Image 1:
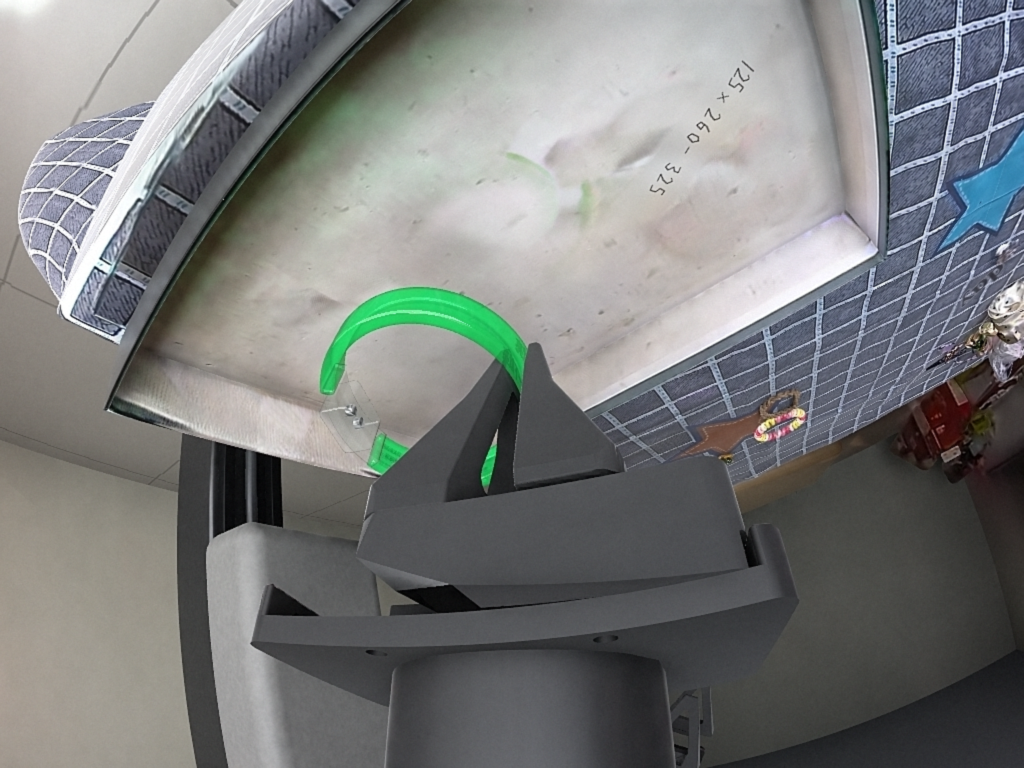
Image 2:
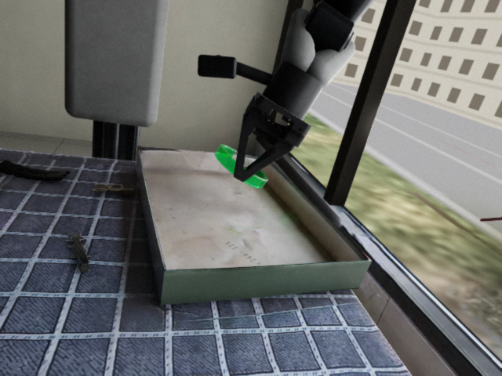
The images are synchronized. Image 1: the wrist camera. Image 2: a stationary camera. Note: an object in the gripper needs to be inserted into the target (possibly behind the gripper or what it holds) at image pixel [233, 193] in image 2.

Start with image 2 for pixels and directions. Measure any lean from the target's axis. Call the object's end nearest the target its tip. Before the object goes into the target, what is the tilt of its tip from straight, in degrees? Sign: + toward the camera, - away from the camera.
+7.1°

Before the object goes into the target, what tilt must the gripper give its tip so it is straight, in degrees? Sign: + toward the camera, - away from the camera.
-7.1°

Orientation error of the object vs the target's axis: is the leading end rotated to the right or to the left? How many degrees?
25.0° left

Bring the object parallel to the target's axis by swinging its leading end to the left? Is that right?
no

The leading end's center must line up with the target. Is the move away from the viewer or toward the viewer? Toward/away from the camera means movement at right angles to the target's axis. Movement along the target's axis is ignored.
toward
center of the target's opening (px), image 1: (524, 312)
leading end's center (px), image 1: (434, 386)
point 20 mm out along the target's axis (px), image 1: (538, 359)
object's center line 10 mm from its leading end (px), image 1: (429, 405)
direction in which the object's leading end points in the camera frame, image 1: [0.03, -0.62, 0.78]
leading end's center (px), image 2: (238, 170)
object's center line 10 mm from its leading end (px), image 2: (242, 165)
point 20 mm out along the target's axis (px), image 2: (236, 179)
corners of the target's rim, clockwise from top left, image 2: (138, 147), (264, 156), (368, 260), (166, 271)
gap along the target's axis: 17.5 mm
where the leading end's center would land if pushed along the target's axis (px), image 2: (235, 182)
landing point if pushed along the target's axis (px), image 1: (427, 345)

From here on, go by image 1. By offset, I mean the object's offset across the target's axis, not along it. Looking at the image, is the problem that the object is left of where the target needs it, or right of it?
It's left of it.

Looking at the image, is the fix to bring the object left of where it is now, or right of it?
The fix is to bring it right.
